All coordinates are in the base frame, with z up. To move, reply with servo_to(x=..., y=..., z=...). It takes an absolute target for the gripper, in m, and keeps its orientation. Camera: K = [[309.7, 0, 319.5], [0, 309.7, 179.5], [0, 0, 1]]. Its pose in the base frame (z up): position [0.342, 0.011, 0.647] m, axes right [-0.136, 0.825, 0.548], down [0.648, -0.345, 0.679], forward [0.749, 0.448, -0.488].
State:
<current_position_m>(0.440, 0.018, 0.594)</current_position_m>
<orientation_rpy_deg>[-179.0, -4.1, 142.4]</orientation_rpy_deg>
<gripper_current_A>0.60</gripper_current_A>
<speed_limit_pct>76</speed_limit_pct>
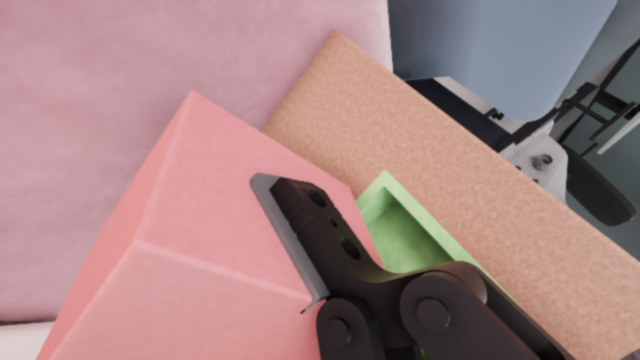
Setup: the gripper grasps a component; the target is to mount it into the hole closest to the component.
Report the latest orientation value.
[-179.0, -4.1, 142.4]
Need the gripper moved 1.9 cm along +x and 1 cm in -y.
servo_to(x=0.459, y=0.008, z=0.594)
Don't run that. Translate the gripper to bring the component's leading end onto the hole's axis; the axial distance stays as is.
servo_to(x=0.430, y=0.026, z=0.611)
